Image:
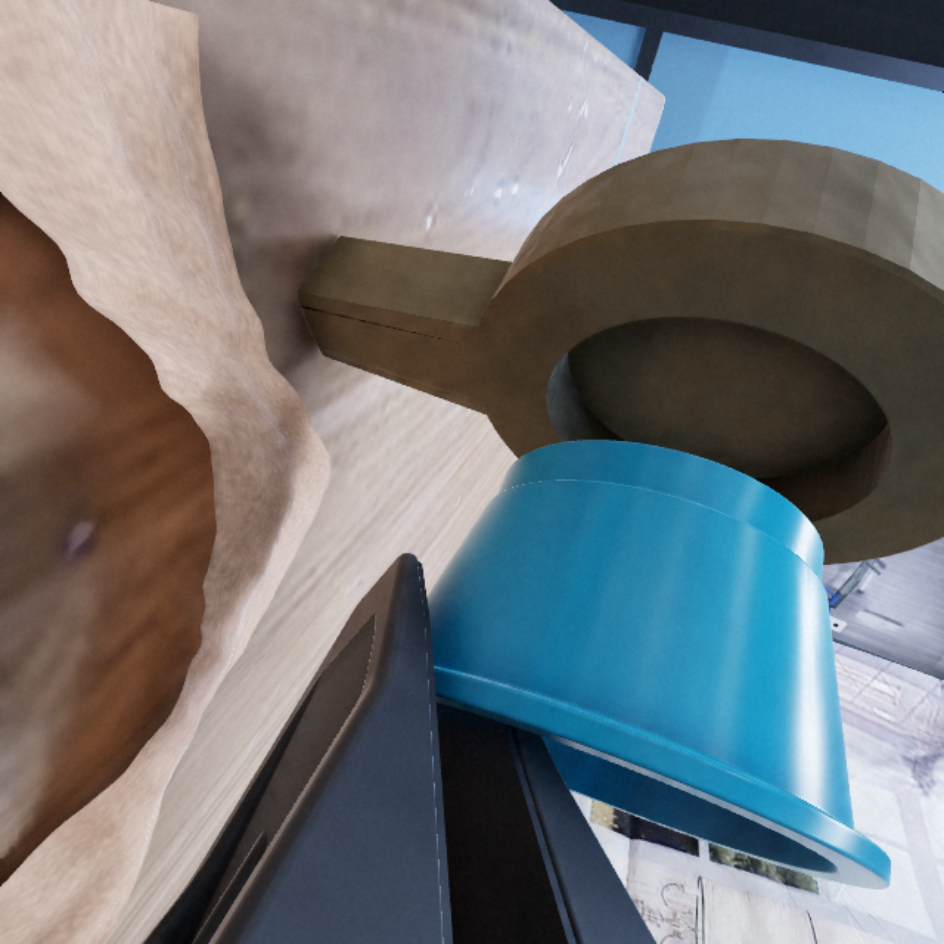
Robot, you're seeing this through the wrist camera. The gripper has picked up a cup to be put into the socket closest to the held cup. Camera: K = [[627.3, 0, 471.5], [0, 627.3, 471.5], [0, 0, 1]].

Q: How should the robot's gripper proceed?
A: Tilt the cup's back end 3° to the left, pivoting on its leading end. Shift the cup 3.8 mm to the right and 0.9 mm toward the viewer. Then slide it straight in.
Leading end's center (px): [648, 529]
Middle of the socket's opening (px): [699, 439]
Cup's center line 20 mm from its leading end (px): [621, 636]
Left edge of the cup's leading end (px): [503, 490]
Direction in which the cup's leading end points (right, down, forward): [0.35, -0.83, 0.43]
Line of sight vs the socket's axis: 54°
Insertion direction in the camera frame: [0.40, -0.80, 0.45]
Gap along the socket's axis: 21.1 mm
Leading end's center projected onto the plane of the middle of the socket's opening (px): [678, 437]
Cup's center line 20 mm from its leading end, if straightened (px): [615, 632]
